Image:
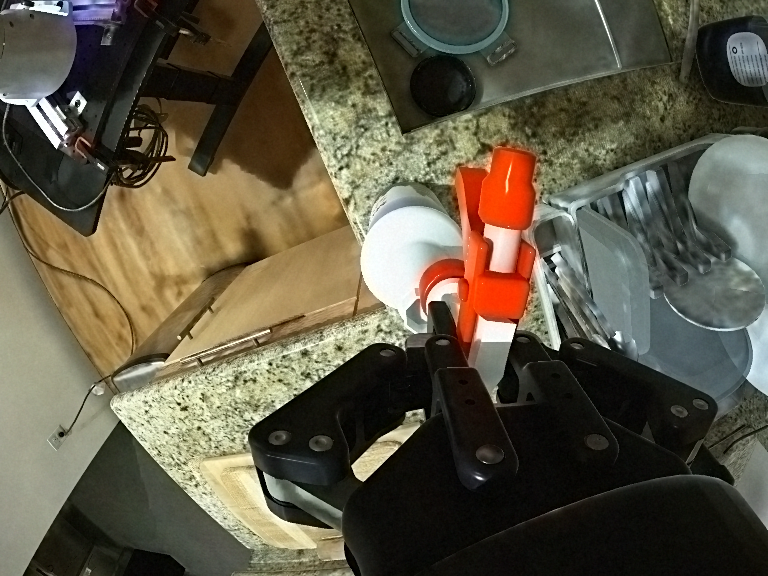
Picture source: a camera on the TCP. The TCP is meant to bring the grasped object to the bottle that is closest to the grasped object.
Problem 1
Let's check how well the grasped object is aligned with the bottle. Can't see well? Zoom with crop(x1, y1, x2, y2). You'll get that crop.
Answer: crop(330, 140, 580, 390)
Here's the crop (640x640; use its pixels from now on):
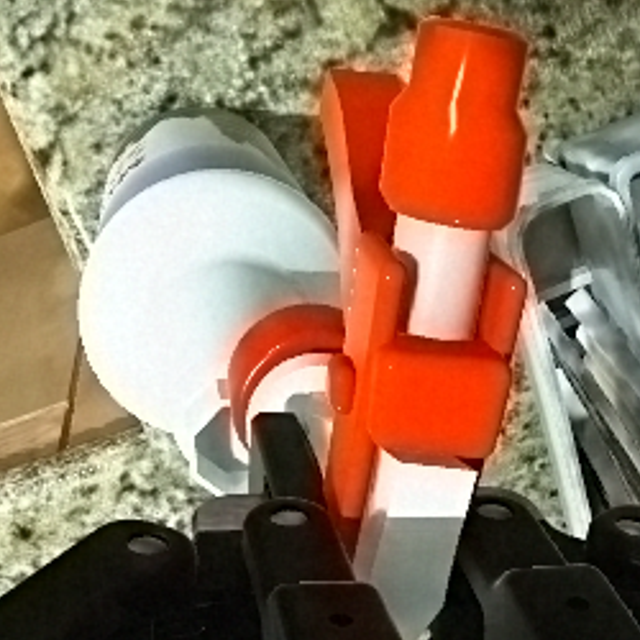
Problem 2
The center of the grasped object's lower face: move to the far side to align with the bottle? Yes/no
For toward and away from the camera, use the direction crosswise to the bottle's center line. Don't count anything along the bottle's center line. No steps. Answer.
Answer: yes
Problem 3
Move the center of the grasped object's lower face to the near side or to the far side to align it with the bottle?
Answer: far side
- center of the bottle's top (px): (247, 450)
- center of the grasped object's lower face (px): (306, 378)
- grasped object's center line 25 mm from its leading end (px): (325, 435)
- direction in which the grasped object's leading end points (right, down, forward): [0.01, -0.42, 0.91]
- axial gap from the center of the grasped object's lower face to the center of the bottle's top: 5.1 mm
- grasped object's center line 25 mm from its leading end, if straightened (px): (326, 433)
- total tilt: 1°
